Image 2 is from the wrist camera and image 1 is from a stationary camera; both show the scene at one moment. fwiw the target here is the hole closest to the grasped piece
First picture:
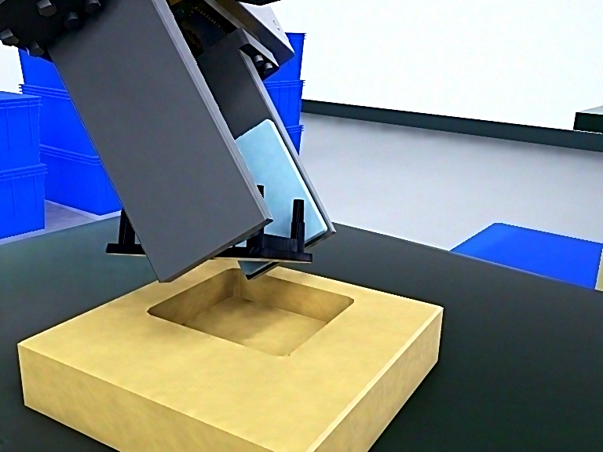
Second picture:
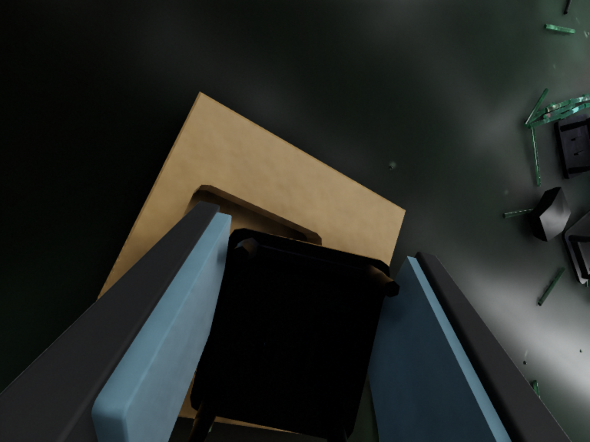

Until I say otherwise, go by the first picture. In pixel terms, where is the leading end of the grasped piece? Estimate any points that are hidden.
(215, 258)

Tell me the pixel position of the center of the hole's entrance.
(254, 305)

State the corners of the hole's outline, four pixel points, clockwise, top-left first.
(141, 311), (232, 266), (359, 299), (283, 359)

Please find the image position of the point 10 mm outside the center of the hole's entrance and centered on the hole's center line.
(254, 273)

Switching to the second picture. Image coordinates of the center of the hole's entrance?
(238, 285)

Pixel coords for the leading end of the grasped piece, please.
(290, 331)

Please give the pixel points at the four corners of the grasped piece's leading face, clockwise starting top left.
(232, 223), (390, 261), (348, 436), (188, 402)

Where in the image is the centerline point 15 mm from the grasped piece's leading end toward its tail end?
(293, 362)

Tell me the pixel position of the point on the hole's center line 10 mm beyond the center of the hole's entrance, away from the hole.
(246, 292)

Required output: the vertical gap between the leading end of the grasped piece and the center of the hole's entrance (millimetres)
17 mm

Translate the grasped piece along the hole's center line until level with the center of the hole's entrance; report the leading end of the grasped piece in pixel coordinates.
(268, 312)

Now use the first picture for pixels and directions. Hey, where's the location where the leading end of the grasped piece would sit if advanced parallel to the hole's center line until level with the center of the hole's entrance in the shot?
(215, 316)

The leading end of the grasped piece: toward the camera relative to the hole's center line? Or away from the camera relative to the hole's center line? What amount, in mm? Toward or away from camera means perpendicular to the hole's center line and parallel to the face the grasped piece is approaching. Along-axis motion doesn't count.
Toward, 7 mm

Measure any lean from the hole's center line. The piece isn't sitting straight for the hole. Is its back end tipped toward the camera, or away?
Away

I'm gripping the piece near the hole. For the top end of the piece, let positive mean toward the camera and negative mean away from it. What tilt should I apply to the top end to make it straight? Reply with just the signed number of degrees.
21

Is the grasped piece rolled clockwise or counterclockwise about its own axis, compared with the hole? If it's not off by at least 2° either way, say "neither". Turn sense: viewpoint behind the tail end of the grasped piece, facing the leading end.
Counterclockwise

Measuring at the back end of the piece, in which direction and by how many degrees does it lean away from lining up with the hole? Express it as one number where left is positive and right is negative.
-3°

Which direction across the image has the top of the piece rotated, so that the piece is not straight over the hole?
Right

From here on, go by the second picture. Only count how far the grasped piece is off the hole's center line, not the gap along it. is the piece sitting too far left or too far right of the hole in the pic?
too far right

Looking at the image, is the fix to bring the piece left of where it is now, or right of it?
The fix is to bring it left.

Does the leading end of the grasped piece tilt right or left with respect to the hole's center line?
Right

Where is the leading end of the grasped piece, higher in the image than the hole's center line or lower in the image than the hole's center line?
Lower
